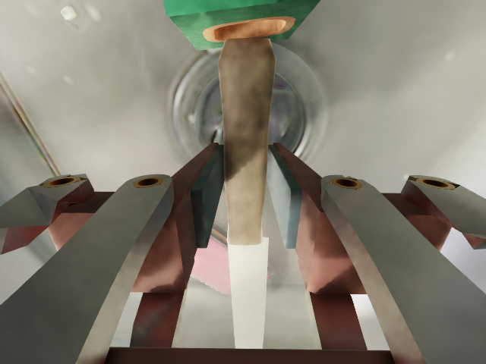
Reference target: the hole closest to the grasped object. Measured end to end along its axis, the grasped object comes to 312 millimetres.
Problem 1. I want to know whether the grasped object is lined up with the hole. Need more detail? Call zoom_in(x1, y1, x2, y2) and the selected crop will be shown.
zoom_in(90, 0, 370, 280)
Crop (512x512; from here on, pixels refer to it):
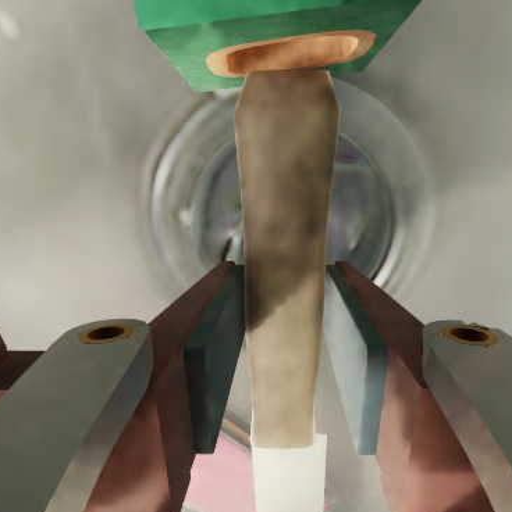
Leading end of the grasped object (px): (287, 69)
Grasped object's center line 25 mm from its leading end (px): (286, 189)
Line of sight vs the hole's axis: 76 degrees
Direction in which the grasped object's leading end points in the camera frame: [0.00, -0.90, -0.44]
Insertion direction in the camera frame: [-0.11, -0.91, -0.39]
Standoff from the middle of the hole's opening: 2 mm
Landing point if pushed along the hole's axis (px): (287, 60)
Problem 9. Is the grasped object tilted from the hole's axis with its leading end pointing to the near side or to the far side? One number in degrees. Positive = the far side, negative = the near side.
-2
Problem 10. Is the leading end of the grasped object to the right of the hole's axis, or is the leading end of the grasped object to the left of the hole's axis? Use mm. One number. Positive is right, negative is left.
-1
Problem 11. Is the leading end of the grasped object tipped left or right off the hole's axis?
Right
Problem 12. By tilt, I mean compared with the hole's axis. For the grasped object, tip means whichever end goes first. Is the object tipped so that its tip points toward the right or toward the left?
Its tip points toward the right.
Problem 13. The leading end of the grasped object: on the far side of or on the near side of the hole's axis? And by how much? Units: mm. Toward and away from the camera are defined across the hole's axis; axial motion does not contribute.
3 mm to the far side
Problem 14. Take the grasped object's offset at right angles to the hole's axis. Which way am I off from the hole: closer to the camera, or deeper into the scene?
Deeper into the scene.
